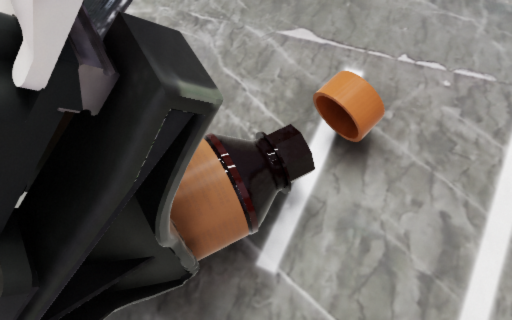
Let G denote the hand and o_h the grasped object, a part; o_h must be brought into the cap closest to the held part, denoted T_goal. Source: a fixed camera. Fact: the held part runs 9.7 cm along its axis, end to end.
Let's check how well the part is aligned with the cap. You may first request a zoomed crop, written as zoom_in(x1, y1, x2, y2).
zoom_in(140, 40, 420, 320)
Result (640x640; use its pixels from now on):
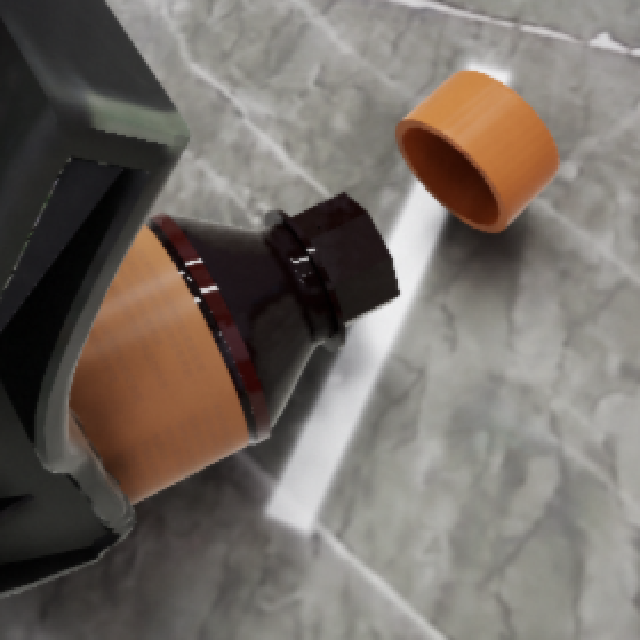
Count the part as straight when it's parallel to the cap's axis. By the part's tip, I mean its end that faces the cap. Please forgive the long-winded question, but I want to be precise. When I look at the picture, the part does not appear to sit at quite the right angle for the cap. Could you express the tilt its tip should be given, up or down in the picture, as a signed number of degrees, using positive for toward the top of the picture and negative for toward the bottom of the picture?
+16.9°
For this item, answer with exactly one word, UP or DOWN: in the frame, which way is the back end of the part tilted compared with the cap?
UP
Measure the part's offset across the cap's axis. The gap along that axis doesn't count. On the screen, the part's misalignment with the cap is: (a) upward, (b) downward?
(a) upward
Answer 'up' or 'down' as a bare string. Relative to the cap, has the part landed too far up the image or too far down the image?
up
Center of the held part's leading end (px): (367, 248)
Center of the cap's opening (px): (449, 177)
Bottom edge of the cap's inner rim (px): (495, 223)
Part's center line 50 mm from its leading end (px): (120, 368)
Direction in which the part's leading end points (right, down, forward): [0.88, -0.42, 0.22]
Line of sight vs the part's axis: 71.6°
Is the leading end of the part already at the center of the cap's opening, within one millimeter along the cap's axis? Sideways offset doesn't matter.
No
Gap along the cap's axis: 21.7 mm
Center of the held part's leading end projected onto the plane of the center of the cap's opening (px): (448, 171)
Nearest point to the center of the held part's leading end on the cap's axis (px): (369, 253)
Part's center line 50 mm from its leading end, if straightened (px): (168, 438)
